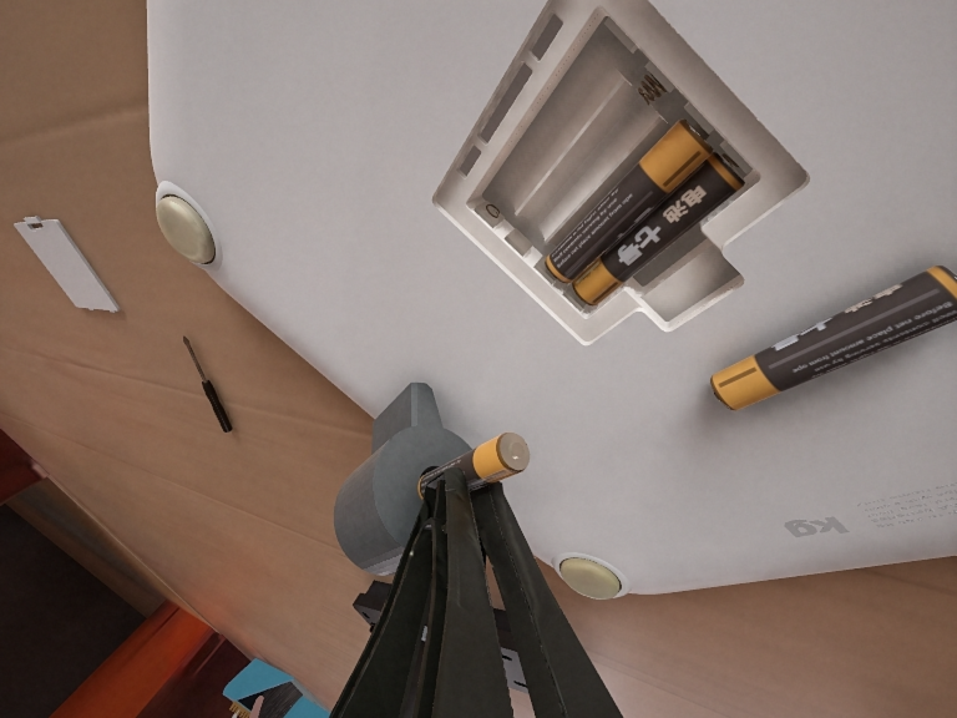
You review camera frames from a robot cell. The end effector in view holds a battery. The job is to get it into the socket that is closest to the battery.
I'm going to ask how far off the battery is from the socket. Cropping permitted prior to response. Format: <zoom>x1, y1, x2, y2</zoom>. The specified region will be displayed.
<zoom>400, 390, 550, 540</zoom>
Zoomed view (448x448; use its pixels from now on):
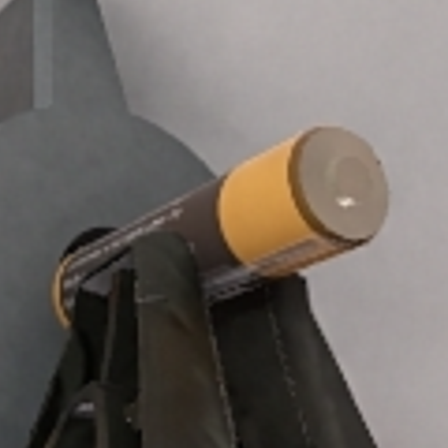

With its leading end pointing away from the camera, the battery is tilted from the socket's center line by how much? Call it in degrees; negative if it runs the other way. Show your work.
If it were straight, the battery would be seen about 33° from end-on
It's seen about 30° from end-on
Its rear end leans 33 - 30 = 3° closer to the camera, so its leading end points farther from the camera
Answer: +3

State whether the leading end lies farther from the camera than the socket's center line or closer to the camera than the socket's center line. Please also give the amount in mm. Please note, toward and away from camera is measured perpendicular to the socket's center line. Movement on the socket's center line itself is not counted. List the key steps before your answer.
Leading end at [92, 297], socket at [111, 284]
Gap along the axis ≈ 1.1 mm
Pushed straight in, it lands at [87, 299]
Its miss has a component of 27.7 px closer to the camera
Scale that way ≈ 7.93 px/mm
Offset = 27.7 / 7.93 = 3.5 mm
Answer: Closer, 3.5 mm

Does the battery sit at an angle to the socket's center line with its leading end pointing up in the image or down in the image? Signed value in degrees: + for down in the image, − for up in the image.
-3

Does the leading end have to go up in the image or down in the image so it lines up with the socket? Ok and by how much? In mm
Up, 0.1 mm

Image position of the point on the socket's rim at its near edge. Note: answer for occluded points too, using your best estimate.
[65, 311]

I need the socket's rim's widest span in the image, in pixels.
121 px

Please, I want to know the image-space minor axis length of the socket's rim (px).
100 px

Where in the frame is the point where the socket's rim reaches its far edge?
[153, 260]

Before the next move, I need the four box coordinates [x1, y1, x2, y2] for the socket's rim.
[58, 227, 161, 345]

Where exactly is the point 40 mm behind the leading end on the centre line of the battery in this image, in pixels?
[317, 194]

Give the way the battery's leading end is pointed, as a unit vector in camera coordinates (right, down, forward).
[-0.56, 0.45, 0.70]

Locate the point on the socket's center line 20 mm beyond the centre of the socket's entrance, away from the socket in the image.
[210, 226]

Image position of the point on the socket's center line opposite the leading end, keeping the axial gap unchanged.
[116, 281]

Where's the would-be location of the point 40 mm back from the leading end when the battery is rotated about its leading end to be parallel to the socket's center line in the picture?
[320, 164]
